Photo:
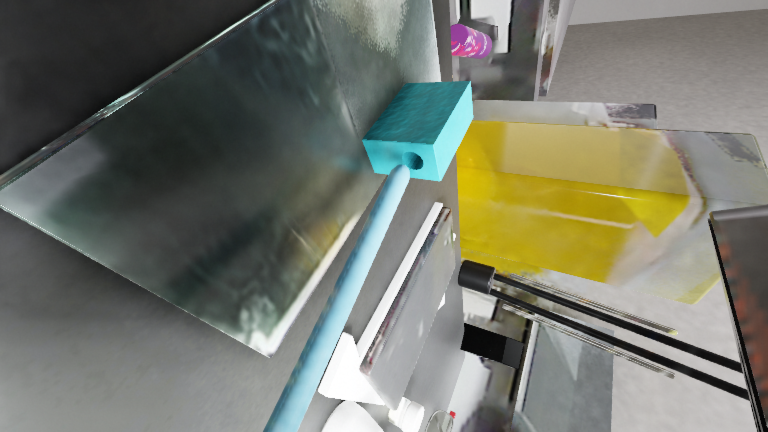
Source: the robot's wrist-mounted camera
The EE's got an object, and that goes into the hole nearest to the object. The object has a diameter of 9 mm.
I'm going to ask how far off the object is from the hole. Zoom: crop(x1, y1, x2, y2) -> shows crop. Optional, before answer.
crop(360, 130, 470, 240)
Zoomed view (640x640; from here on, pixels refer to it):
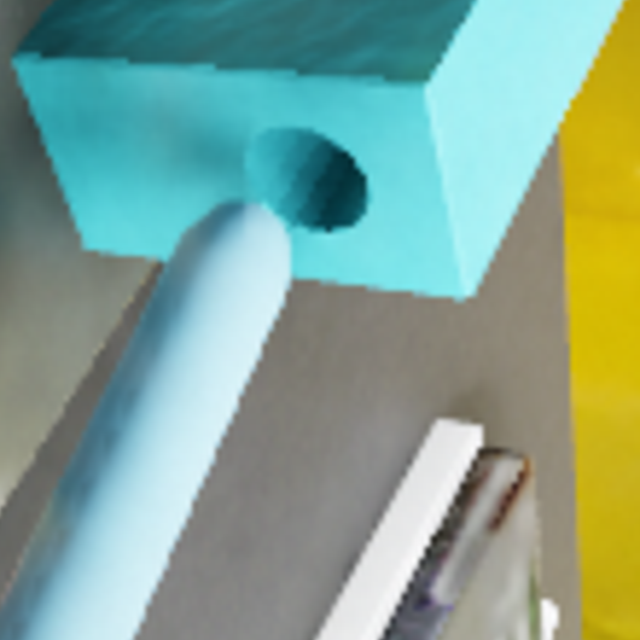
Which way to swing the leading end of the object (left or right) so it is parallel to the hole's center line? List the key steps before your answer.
Leading end at [246, 234]
30 mm back along its center line: [110, 525]
If it were straight, that would be at [65, 525]
The difference has a component of 37.7 px right
At about 14.72 px/mm, that's 37.7 / 14.72 = 2.6 mm
Its back end leans asin(2.6 / 30) = 5° that way, so its leading end points left
Answer: right
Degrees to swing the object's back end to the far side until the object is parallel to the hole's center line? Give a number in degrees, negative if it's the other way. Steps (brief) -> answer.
If it were straight, the object would be seen about 51° from end-on
It's seen about 45° from end-on
Its back end leans 51 - 45 = 6° to the near side, so its leading end points to the far side
Answer: 6
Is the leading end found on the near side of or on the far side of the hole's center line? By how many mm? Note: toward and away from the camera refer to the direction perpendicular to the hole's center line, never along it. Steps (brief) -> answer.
Leading end at [246, 234], hole at [306, 180]
Gap along the axis ≈ 6.6 mm
Pushed straight in, it lands at [280, 178]
Its miss has a component of 12.2 px to the far side
Scale that way ≈ 8.6 px/mm
Offset = 12.2 / 8.6 = 1.4 mm
Answer: 1.4 mm to the far side
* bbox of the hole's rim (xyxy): [244, 126, 370, 232]
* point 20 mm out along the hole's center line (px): [197, 359]
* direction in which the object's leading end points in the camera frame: [0.34, -0.74, 0.58]
